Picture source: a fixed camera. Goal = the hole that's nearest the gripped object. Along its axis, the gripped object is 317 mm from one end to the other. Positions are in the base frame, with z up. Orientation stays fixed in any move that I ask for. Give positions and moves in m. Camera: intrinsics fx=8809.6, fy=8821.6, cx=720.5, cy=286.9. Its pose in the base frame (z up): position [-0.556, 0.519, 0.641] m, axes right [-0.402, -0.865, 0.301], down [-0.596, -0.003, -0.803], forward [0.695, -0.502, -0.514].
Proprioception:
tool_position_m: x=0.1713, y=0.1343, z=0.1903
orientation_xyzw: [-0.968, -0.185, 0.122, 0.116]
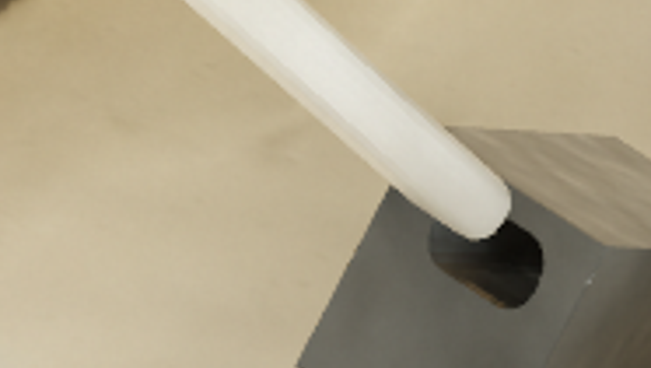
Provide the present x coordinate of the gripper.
0.1713
